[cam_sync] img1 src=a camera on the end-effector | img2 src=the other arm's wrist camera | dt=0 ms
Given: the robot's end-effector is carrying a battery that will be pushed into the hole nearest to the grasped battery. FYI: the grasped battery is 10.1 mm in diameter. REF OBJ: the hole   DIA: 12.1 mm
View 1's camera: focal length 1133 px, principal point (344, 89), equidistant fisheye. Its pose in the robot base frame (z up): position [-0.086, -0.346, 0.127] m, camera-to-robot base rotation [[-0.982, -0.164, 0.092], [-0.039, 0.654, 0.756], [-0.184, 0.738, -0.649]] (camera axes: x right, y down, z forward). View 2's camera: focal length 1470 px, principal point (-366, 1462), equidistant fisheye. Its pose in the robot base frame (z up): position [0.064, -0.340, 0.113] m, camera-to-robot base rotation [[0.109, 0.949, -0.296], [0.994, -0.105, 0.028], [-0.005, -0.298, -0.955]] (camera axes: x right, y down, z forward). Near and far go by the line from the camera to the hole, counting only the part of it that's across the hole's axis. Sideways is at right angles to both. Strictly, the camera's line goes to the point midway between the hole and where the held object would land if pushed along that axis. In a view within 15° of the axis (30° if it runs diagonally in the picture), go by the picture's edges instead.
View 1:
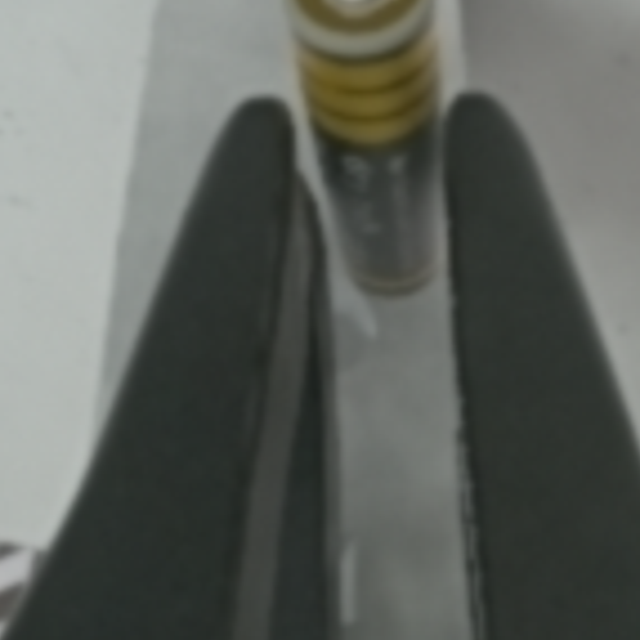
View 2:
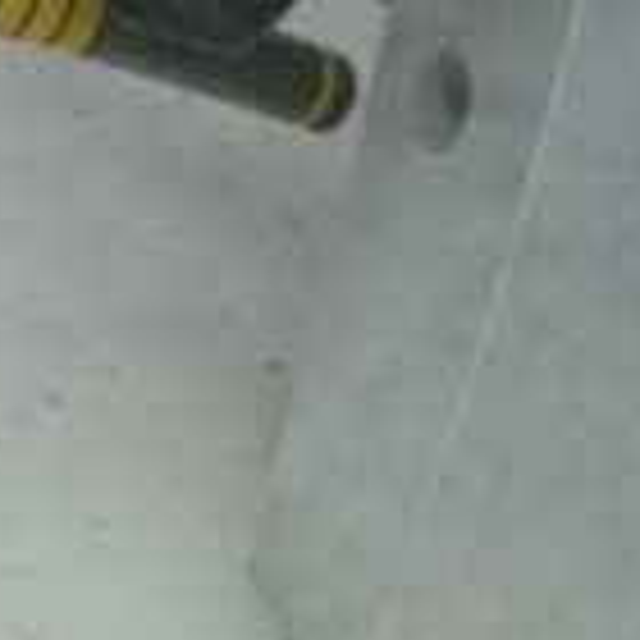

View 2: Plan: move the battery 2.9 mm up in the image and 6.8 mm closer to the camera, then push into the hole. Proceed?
No. Tilt the battery's tail end 6 degrees down in the image and 14 degrees farther from the camera, pivoting on its leading end. Then make that move, and slide it straight in.
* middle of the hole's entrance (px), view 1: (314, 322)
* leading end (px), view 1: (393, 254)
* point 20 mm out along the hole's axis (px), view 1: (341, 213)
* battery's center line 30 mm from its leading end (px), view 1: (372, 86)
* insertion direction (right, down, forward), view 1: [-0.14, 0.63, 0.76]
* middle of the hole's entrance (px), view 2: (440, 101)
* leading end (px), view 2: (332, 95)
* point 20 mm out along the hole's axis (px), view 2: (256, 51)
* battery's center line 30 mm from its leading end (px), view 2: (80, 11)
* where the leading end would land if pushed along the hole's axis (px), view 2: (407, 116)
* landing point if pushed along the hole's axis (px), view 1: (379, 297)
